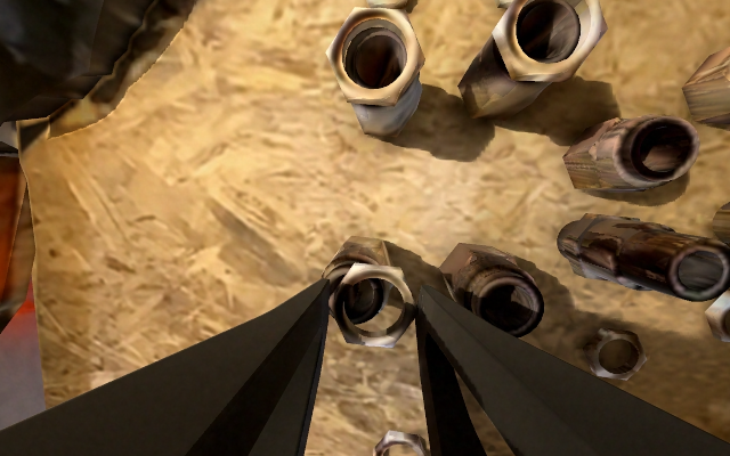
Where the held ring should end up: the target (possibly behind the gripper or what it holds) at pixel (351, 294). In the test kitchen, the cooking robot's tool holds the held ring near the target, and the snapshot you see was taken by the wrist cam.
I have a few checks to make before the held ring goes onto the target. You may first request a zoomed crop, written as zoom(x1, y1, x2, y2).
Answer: zoom(280, 200, 480, 400)
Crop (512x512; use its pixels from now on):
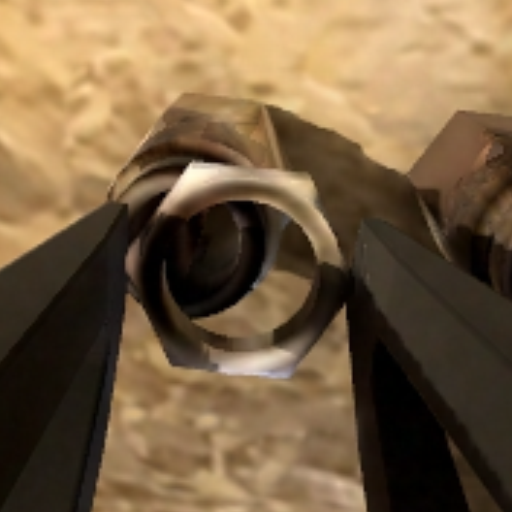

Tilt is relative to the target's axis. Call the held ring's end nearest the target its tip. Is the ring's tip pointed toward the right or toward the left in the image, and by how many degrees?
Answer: Toward the left, 5°

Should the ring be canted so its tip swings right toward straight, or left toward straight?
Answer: Right

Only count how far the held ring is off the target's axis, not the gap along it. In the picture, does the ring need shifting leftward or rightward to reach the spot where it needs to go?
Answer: It needs shifting leftward.

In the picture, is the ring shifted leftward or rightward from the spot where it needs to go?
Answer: It's shifted rightward.
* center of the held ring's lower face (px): (239, 264)
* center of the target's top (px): (184, 242)
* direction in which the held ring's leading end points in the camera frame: [0.00, -0.10, 0.99]
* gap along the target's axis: 2.8 mm
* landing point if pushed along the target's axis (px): (241, 256)
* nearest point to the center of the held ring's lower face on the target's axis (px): (181, 250)
